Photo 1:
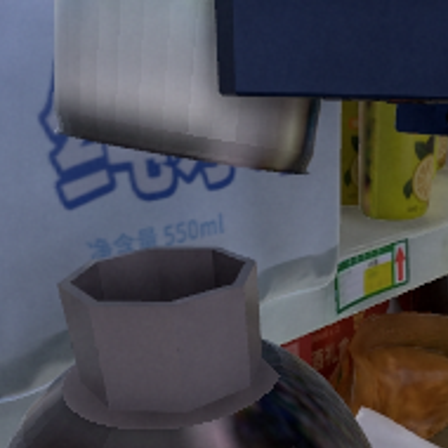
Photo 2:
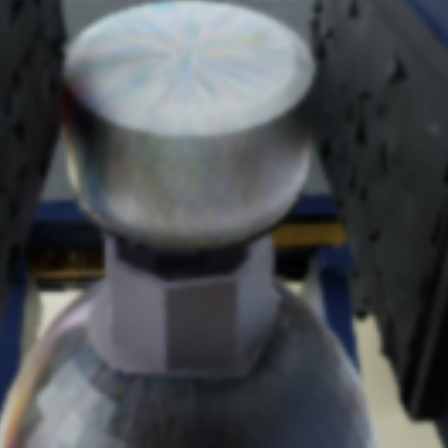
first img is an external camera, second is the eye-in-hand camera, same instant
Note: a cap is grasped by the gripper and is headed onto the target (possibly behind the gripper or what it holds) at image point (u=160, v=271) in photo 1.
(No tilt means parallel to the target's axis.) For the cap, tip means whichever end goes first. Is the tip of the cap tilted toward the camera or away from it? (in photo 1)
toward
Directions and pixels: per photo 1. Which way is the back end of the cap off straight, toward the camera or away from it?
Away from the camera, by 4°.
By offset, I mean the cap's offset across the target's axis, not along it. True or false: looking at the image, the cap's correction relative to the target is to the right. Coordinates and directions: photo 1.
False
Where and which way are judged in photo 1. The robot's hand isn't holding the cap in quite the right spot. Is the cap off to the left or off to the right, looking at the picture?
It's off to the right.
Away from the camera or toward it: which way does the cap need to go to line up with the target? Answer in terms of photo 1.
toward
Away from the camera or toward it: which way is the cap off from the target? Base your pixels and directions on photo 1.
away
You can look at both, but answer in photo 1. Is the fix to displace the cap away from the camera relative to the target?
No
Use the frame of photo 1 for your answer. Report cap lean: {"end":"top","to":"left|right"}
{"end":"top","to":"right"}
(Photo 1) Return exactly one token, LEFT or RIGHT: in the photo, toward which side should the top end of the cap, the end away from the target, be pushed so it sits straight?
LEFT
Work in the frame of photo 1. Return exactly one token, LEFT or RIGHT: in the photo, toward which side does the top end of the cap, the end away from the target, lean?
RIGHT
